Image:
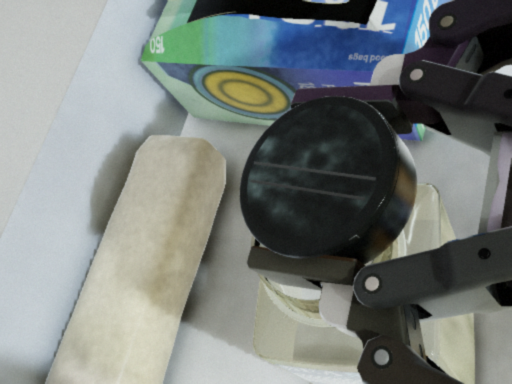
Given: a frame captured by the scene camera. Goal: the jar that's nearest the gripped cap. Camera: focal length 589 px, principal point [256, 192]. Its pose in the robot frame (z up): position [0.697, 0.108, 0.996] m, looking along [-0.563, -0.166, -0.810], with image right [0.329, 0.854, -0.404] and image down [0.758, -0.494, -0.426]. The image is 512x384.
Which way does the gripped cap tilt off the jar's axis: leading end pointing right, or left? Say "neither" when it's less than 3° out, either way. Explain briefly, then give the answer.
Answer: Leading end at [337, 195]
10 mm back along its center line: [324, 183]
If it were straight, that would be at [328, 182]
The difference has a component of 4.6 px left
At about 3.04 px/mm, that's 4.6 / 3.04 = 1.5 mm
Its tail end leans asin(1.5 / 10) = 9° that way, so its leading end points right
Final answer: Right
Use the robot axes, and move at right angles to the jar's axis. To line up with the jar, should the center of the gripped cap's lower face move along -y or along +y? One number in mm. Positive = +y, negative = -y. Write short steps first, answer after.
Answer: Move right ≈ -11.4 mm, along [0.36, 0.93, 0.00]
Move toward the bottom of the picture ≈ 9.0 mm, along [0.93, -0.36, 0.00]
y: -11.4 × 0.93 + 9.0 × -0.36 = -13.8 mm
Final answer: -13.8
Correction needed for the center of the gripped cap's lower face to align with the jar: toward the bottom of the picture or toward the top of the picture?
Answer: Down
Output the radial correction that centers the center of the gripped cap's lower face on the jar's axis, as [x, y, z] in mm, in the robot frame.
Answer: [4.3, -13.9, 0.0]
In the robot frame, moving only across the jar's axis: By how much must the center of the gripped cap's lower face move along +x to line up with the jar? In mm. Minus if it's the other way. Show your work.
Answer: Move right ≈ -11.4 mm, along [0.36, 0.93, 0.00]
Move toward the bottom of the picture ≈ 9.0 mm, along [0.93, -0.36, 0.00]
x: -11.4 × 0.36 + 9.0 × 0.93 = 4.3 mm
Final answer: 4.3
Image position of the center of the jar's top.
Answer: [314, 234]
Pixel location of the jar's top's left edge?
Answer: [250, 245]
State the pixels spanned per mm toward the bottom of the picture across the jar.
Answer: 2.7
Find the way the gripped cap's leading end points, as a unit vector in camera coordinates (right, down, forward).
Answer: [0.54, 0.39, 0.75]
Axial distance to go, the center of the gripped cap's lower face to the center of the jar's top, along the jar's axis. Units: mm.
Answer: 8.6 mm
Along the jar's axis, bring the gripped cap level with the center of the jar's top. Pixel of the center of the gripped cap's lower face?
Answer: [344, 205]
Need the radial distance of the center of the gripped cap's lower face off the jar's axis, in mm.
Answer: 14.5
